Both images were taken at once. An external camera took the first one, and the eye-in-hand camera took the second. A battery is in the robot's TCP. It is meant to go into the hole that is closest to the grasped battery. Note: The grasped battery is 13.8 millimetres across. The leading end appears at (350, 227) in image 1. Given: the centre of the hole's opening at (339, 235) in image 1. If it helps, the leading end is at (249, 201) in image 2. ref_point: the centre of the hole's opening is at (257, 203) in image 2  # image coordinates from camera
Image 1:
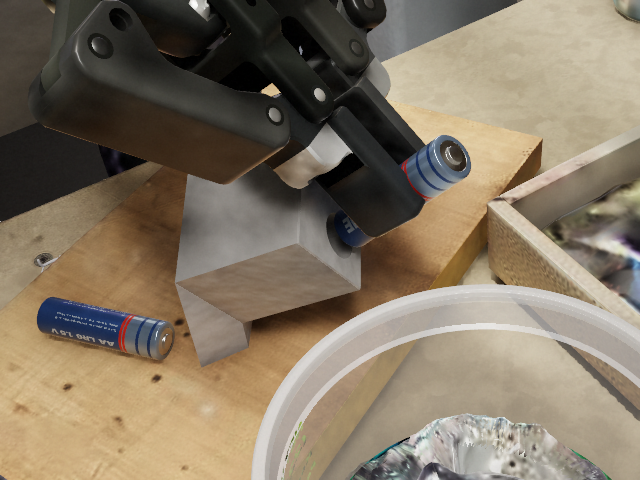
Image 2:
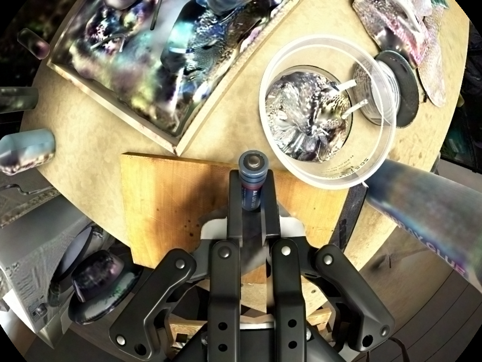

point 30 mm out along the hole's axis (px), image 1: (424, 208)
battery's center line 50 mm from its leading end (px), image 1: (455, 154)
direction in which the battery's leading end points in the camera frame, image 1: [-0.55, 0.40, 0.73]
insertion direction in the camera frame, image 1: [-0.83, 0.27, 0.49]
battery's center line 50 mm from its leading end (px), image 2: (253, 160)
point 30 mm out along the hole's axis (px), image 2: (249, 170)
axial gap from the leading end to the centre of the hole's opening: 2.4 mm
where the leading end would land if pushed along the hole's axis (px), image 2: (250, 203)
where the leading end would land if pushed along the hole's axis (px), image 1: (344, 229)
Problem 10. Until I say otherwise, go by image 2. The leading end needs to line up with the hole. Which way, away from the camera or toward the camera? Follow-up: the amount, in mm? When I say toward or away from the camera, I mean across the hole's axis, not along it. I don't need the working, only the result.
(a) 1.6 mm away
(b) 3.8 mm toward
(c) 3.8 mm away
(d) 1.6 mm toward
d
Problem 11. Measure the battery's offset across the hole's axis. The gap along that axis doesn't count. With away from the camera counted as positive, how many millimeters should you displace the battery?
-1.6 mm
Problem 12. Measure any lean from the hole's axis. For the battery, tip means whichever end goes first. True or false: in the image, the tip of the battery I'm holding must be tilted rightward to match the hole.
True
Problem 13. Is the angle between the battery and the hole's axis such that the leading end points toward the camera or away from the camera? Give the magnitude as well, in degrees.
away, 21°
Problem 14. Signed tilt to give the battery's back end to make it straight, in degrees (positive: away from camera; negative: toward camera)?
+21°
